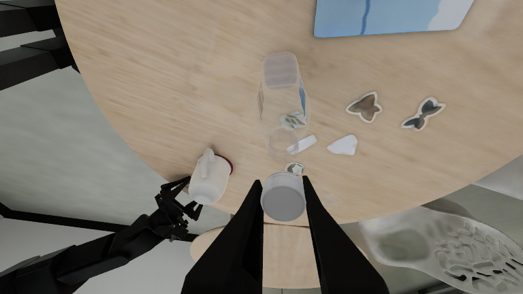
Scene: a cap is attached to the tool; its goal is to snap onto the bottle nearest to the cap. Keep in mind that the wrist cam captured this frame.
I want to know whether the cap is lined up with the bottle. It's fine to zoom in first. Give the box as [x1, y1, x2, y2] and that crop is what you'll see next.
[220, 100, 350, 230]
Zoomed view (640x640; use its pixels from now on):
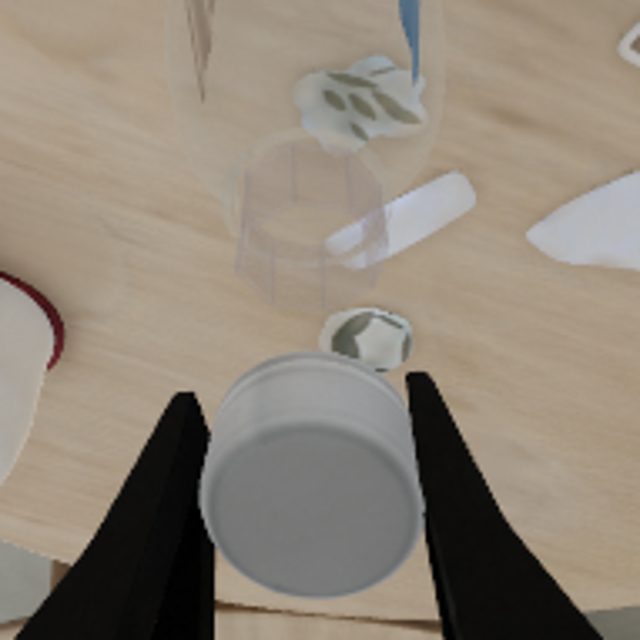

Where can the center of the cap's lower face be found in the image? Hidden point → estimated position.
(313, 431)

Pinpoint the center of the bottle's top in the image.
(309, 259)

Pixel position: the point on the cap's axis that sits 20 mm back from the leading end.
(311, 508)

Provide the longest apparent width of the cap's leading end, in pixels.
193 px

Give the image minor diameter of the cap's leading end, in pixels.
164 px

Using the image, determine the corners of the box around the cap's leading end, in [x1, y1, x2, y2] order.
[218, 346, 410, 510]

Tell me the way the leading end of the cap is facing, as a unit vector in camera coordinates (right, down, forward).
[0.13, -0.35, 0.93]

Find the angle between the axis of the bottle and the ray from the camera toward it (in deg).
43°

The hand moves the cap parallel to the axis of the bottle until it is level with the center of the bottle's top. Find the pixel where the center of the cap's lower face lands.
(310, 321)

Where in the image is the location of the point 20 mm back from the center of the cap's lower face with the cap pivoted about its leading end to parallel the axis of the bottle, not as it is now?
(316, 543)

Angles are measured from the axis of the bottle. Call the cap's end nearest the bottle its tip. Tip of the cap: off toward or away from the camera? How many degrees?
Away, 21°

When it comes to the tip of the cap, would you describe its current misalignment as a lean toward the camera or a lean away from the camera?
Away

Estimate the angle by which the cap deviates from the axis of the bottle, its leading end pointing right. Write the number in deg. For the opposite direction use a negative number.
+2

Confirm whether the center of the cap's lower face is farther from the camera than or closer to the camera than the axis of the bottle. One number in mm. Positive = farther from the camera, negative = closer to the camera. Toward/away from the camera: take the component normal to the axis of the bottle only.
+15.3

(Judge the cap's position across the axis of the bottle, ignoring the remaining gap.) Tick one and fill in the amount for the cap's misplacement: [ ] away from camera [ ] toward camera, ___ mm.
Away from camera, 15.3 mm
